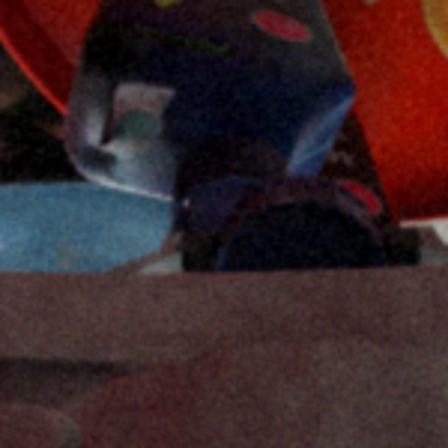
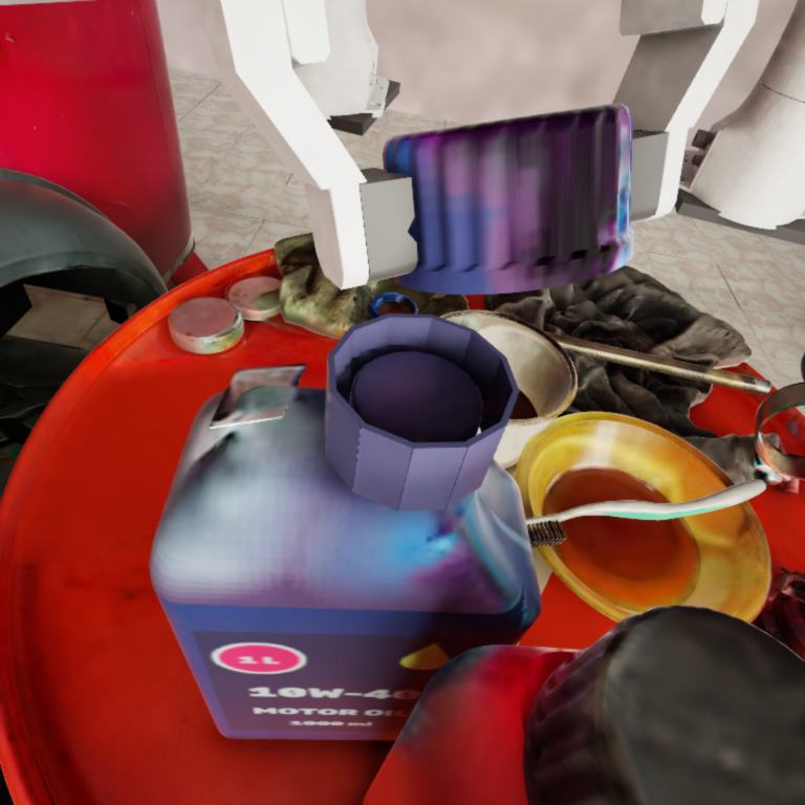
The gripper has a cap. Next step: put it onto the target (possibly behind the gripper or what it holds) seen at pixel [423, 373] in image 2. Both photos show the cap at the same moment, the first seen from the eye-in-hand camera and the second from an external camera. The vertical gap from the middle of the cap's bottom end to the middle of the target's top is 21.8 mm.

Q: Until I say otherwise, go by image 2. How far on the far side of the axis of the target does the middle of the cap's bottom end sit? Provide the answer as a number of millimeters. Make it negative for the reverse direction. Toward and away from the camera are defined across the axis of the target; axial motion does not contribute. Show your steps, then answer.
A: Image 2: leading end at (507, 261), target at (423, 373)
Image 1: leading end at (301, 255), target at (235, 229)
Let g be the gap along the axis, d the offset away from image 2's camera, and s the offset to the right in image 2
s ≈ 10.9 mm
In image 2 it looks 26.8 mm out along the axis: 0.73 g + 0.68 d - 0.04 s = 26.8
In image 1 it looks 8.9 mm out along the axis: 0.65 g - 0.61 d + 0.44 s = 8.9
Solving: g = 21.9 mm, d = 16.6 mm
Answer: 16.6
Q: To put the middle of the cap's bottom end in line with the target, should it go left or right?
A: left
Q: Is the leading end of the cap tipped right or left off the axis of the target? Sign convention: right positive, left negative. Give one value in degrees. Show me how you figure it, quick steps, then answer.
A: Leading end at (507, 261)
20 mm back along its center line: (502, 157)
If it were straight, that would be at (537, 166)
The difference has a component of 35.3 px left
At about 5.32 px/mm, that's 35.3 / 5.32 = 6.6 mm
Its back end leans asin(6.6 / 20) = 19° that way, so its leading end points right
Answer: 19
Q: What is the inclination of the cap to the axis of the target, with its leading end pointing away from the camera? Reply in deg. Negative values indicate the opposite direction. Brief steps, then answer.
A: If it were straight, the cap would be seen about 60° from end-on
It's seen about 77° from end-on
Its back end leans 77 - 60 = 17° farther from the camera, so its leading end points closer to the camera
Answer: -17
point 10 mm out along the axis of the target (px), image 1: (237, 250)
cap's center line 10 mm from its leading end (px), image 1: (301, 266)
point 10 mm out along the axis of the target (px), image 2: (431, 338)
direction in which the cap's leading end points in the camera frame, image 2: [0.13, 0.89, 0.44]
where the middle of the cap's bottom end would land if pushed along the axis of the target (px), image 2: (482, 339)
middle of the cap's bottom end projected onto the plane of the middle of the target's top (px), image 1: (292, 208)
